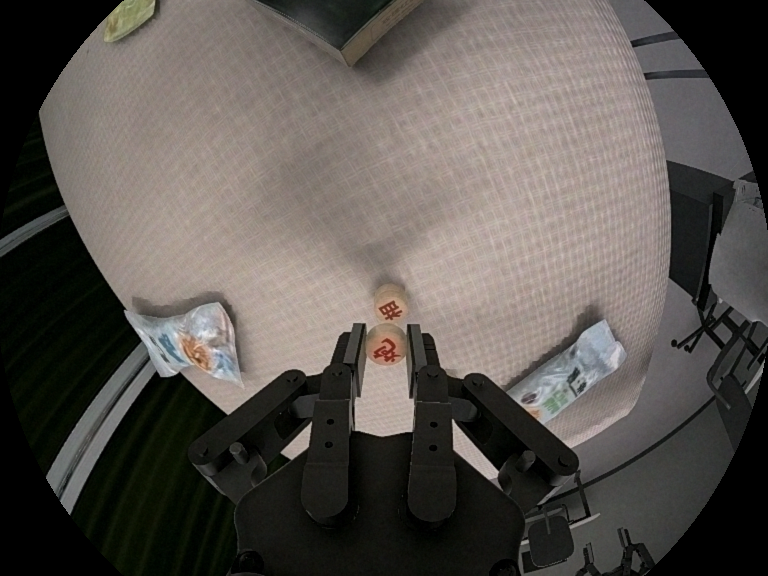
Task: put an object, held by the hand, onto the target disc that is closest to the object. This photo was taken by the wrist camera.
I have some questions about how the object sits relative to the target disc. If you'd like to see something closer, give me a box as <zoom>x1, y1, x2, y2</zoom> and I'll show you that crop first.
<zoom>310, 280, 420, 390</zoom>
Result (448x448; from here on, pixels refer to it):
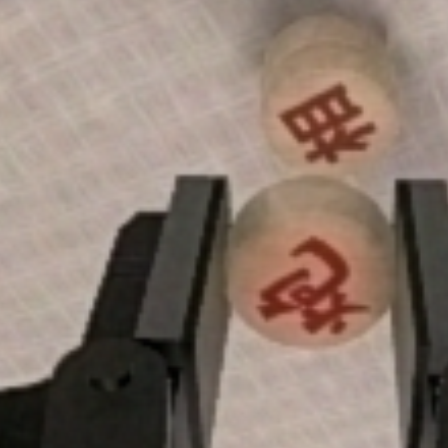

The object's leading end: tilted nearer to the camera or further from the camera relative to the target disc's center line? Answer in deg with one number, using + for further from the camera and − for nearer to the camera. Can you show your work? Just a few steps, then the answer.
If it were straight, the object would be seen about 41° from end-on
It's seen about 34° from end-on
Its back end leans 41 - 34 = 7° nearer to the camera, so its leading end points further from the camera
Answer: 7

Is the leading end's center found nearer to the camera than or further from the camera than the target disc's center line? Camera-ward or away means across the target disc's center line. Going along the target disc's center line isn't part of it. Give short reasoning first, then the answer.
Leading end at [311, 242], target disc at [329, 128]
Gap along the axis ≈ 35.6 mm
Pushed straight on, it lands at [321, 104]
Its miss has a component of 24.0 px nearer to the camera
Scale that way ≈ 4.84 px/mm
Offset = 24.0 / 4.84 = 5.0 mm
Answer: Nearer

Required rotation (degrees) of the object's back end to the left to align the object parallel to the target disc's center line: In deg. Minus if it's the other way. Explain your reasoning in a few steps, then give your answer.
Leading end at [311, 242]
10 mm back along its center line: [310, 283]
If it were straight, that would be at [308, 290]
The difference has a component of 1.5 px to the right
At about 7.42 px/mm, that's 1.5 / 7.42 = 0.2 mm
Its back end leans asin(0.2 / 10) = 1° that way, so its leading end points to the left
Answer: 1

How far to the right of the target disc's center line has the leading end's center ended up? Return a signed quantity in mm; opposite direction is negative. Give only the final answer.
-1.7
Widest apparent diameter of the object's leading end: 164 px
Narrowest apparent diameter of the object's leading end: 135 px
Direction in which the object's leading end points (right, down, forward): [0.03, -0.38, 0.92]
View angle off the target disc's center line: 35°
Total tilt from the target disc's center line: 8°
